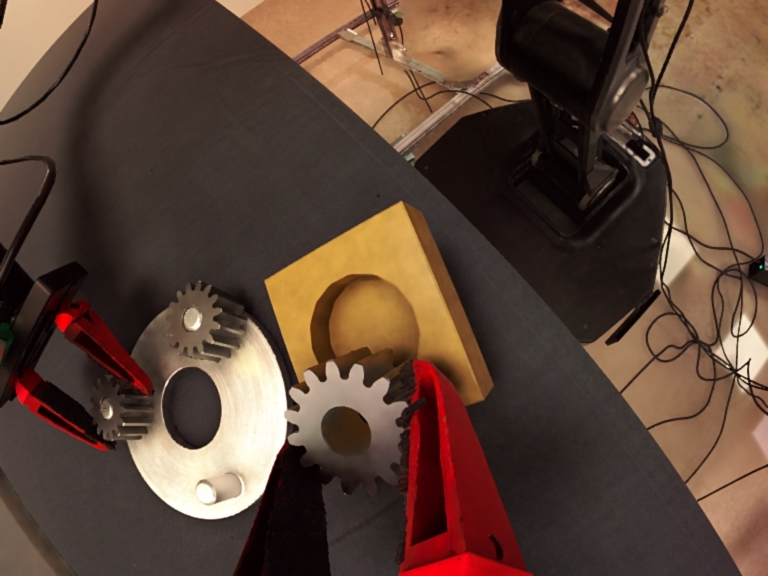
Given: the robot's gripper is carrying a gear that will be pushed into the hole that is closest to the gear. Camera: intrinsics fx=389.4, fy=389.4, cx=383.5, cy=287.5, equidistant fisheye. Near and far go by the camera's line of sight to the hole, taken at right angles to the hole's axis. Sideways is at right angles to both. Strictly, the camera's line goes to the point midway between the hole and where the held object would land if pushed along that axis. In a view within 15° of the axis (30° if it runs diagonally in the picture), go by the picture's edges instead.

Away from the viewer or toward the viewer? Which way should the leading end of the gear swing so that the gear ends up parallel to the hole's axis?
Toward

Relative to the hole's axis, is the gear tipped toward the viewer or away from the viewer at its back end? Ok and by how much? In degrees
Toward, 4 degrees

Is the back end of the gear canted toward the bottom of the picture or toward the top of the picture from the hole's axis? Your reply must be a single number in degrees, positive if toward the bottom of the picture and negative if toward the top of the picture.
3

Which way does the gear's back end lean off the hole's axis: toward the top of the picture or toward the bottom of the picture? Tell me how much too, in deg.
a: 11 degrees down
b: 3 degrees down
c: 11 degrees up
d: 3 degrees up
b

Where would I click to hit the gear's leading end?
[377, 406]

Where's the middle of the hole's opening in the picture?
[360, 335]

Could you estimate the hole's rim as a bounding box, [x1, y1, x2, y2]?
[310, 273, 419, 395]

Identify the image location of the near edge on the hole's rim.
[414, 310]

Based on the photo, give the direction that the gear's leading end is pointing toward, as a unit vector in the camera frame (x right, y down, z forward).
[0.34, -0.01, 0.94]

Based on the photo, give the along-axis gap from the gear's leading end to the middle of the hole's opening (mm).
5.0 mm

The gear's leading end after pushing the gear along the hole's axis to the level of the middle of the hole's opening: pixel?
[383, 403]
